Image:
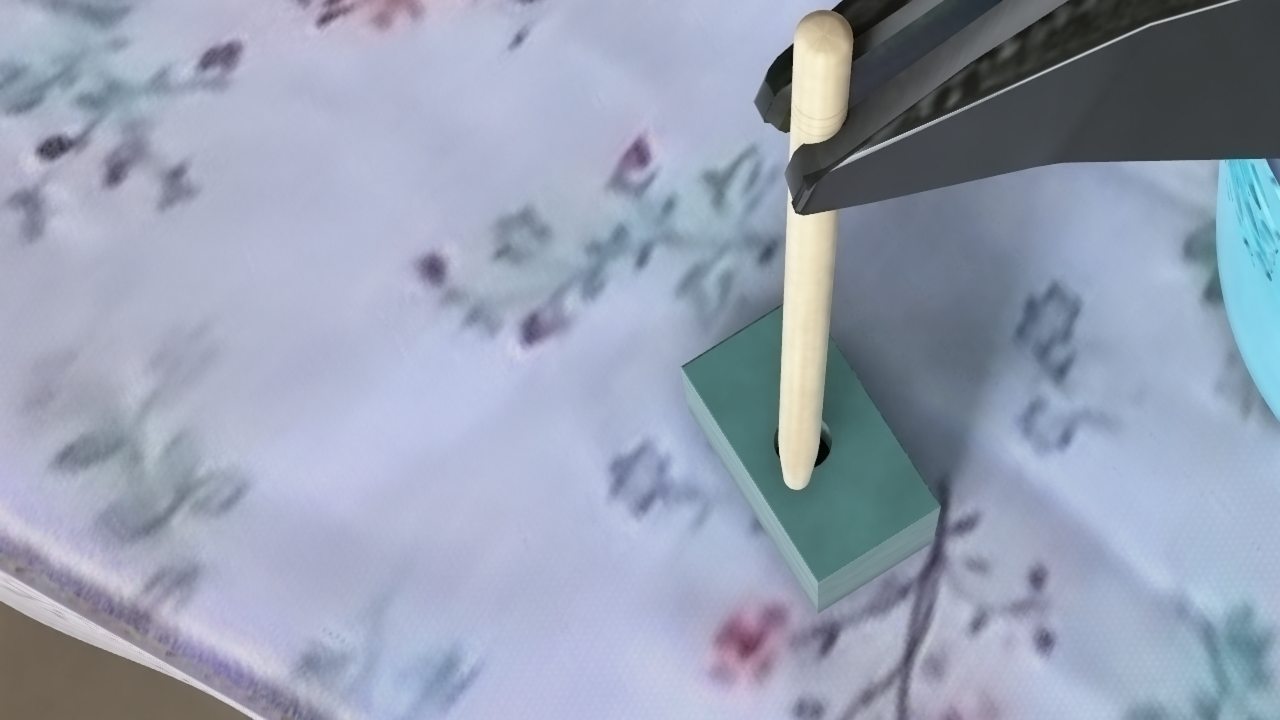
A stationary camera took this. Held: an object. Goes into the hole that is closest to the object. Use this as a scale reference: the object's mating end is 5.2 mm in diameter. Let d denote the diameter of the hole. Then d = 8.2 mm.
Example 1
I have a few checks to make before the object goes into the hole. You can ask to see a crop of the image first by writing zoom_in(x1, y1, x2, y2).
zoom_in(690, 370, 910, 590)
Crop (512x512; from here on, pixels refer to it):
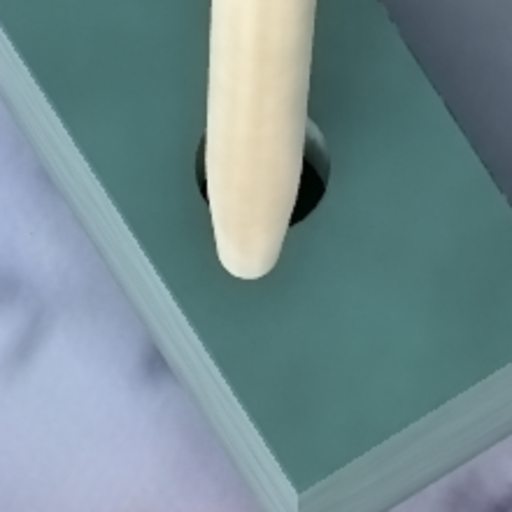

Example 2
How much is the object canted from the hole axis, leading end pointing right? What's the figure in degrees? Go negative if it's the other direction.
-1

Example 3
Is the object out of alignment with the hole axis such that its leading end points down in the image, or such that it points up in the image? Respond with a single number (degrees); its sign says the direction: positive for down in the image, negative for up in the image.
4

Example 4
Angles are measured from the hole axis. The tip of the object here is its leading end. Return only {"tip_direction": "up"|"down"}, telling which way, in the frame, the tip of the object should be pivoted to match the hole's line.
{"tip_direction": "up"}

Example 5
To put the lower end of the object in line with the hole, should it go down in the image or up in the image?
up

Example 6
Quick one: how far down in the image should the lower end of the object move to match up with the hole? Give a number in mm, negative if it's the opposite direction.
-6

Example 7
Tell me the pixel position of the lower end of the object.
[248, 252]

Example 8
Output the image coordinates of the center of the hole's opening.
[262, 166]

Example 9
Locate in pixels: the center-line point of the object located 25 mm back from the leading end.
[254, 156]

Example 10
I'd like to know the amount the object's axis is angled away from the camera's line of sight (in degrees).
13

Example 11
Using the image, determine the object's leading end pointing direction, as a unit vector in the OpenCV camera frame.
[0.02, 0.25, 0.97]

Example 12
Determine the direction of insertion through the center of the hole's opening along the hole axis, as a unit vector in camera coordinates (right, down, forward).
[0.04, 0.18, 0.98]

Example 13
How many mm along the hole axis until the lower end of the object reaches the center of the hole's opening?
Can't tell exactly when looking along the axis: probably 0 to 15 mm. A look from the side would help.

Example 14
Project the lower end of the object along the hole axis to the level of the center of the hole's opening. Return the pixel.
[248, 266]

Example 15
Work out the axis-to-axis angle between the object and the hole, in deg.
4
